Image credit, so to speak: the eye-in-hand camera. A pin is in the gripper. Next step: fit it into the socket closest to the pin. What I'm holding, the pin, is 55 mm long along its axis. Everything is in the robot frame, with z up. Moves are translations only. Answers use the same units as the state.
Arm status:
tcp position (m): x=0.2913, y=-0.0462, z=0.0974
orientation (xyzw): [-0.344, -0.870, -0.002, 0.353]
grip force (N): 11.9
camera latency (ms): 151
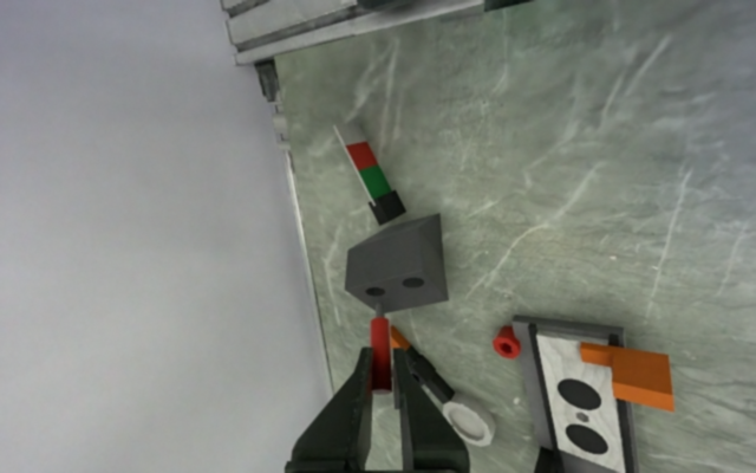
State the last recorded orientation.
[-0.344, -0.870, -0.002, 0.353]

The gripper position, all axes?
x=0.2913, y=-0.0462, z=0.0974

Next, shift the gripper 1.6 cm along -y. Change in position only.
x=0.0000, y=-0.0160, z=0.0000
